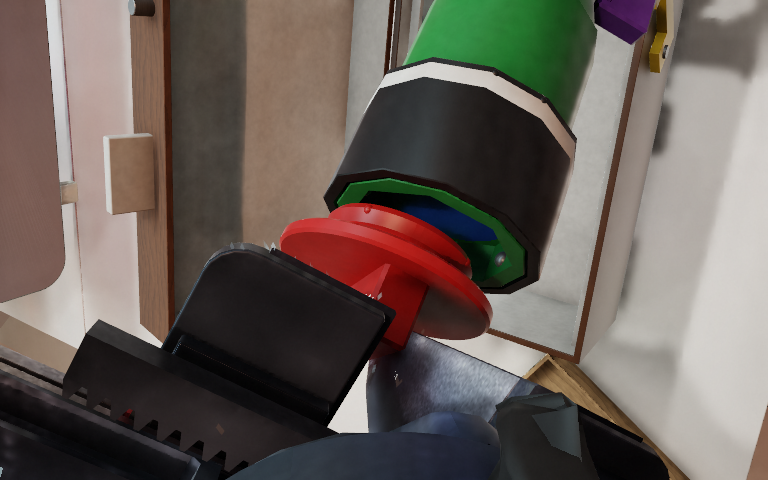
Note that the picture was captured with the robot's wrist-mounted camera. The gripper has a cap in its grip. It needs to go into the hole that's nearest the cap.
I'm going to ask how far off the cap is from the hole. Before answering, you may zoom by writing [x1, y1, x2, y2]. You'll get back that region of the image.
[240, 50, 590, 400]
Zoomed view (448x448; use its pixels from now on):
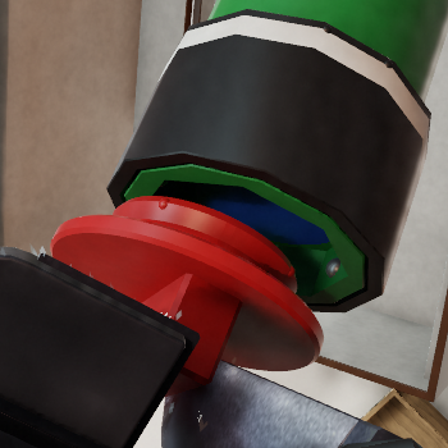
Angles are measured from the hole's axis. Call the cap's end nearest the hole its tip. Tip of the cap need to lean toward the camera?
No
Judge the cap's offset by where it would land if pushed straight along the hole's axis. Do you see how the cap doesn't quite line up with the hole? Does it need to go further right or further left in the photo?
It needs to go further right.
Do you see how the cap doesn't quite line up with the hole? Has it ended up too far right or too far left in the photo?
It's ended up too far left.
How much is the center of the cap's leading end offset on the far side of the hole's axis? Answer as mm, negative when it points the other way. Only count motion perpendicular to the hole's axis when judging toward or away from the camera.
-0.6
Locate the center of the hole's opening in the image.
x=241, y=241
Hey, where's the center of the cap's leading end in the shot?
x=205, y=248
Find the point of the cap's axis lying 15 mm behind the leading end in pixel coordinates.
x=178, y=312
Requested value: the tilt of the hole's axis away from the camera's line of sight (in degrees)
64.9°
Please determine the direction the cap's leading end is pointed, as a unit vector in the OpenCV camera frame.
[0.37, -0.85, 0.37]
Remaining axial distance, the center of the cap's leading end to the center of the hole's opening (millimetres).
4.8 mm
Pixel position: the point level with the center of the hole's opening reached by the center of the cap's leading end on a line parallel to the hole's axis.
x=213, y=229
